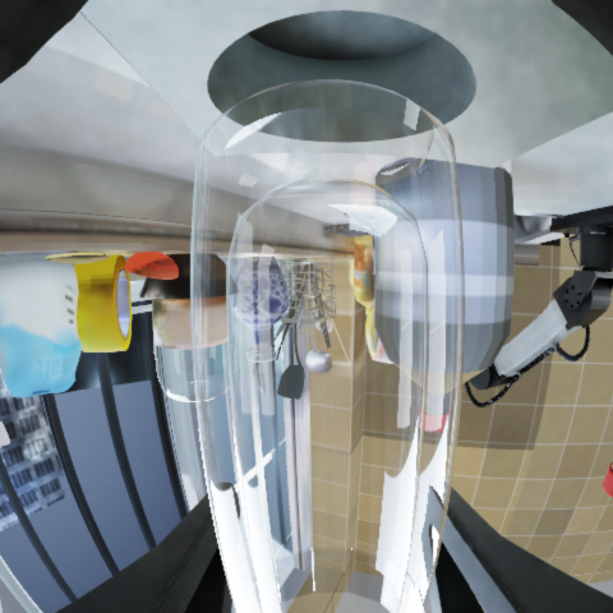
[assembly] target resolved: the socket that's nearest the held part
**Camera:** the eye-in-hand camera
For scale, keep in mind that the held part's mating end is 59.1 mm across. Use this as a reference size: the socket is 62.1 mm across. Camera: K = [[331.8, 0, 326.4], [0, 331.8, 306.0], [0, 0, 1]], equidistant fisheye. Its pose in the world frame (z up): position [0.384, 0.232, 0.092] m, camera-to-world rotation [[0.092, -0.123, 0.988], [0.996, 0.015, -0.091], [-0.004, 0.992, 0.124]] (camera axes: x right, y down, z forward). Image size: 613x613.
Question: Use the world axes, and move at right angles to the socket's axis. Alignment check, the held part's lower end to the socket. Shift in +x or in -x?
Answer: -x
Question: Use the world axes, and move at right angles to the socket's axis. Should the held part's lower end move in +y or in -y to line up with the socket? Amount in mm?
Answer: 4.1 mm +y
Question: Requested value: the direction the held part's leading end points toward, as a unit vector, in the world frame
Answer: [0.10, -0.02, -0.99]
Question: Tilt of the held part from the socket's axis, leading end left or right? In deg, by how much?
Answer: 1 deg left
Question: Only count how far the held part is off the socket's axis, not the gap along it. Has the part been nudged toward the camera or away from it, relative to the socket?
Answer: Away from it
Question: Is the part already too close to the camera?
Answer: No
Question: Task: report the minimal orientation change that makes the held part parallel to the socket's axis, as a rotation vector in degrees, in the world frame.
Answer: [1, 6, 0]
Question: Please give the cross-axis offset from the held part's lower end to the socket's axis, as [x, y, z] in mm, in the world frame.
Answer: [-3.9, 4.1, 0.0]
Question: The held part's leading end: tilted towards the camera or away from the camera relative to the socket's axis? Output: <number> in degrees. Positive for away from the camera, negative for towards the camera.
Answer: 6
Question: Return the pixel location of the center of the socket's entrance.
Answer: [342, 97]
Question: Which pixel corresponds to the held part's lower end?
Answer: [325, 142]
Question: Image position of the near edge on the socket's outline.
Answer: [346, 10]
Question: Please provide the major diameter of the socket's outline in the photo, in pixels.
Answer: 268
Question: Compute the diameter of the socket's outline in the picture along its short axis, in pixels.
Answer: 132
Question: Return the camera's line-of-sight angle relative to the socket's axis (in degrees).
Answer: 61
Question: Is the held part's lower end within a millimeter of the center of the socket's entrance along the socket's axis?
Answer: No
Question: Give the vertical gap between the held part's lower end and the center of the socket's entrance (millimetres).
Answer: 10.5
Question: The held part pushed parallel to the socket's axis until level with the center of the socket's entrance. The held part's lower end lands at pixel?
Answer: [326, 105]
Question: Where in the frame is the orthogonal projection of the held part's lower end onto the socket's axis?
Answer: [342, 136]
